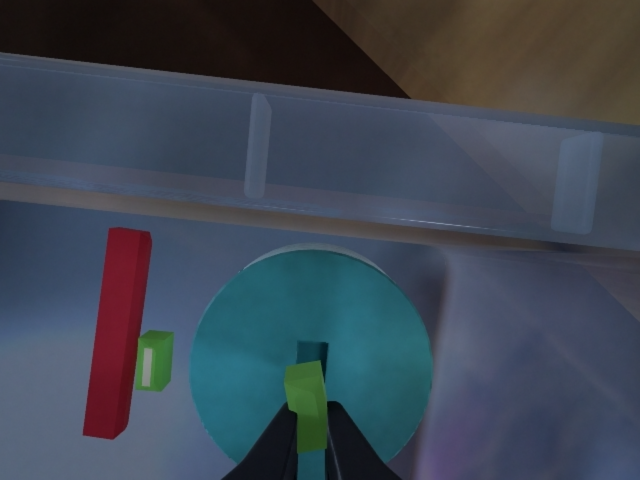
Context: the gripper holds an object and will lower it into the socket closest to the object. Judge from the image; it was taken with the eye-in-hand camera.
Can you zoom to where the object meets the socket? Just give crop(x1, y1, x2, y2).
crop(260, 330, 400, 470)
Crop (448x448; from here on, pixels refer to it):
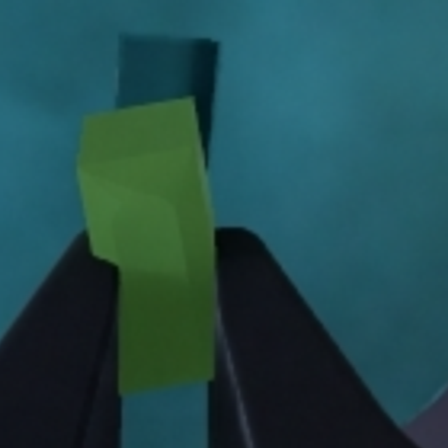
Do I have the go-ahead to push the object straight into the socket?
Not yet. Roll the object 14.6 degrees clockwise, as seen from its tail end. Then slide it straight in.
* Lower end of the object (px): [158, 211]
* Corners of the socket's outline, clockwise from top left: [119, 32], [221, 40], [205, 234], [104, 227]
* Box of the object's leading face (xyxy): [84, 96, 230, 325]
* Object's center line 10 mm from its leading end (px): [156, 274]
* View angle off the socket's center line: 19.0 degrees
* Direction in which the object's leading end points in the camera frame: [-0.01, -0.09, 1.00]
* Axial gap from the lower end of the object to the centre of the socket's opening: 18 mm
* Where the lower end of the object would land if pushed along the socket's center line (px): [162, 130]
